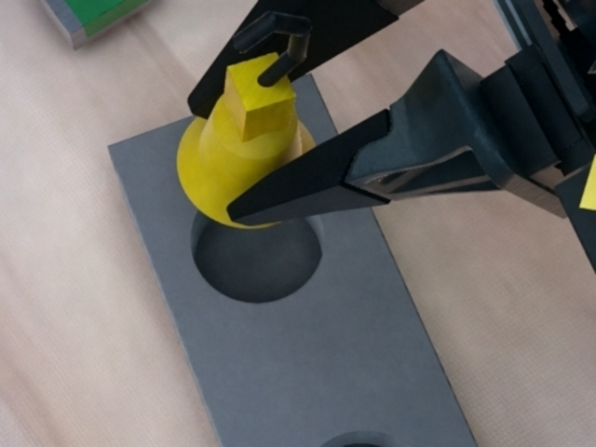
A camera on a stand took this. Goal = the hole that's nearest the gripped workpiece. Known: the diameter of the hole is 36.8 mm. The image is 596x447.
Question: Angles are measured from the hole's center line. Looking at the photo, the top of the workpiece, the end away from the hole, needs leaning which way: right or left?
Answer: left

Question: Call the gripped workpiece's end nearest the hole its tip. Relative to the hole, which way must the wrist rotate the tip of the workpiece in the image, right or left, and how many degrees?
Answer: Right, 5 degrees

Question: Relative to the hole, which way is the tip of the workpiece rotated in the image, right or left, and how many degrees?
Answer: Left, 5 degrees

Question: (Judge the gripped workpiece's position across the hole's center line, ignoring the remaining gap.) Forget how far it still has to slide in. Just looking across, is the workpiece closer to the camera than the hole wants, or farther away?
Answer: farther away

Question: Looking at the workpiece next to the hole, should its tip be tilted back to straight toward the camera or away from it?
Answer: Its tip should be tilted back away from the camera.

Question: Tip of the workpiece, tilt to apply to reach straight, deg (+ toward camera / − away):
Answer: -3°

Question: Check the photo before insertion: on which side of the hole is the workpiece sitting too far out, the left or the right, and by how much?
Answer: The left, 1.2 mm
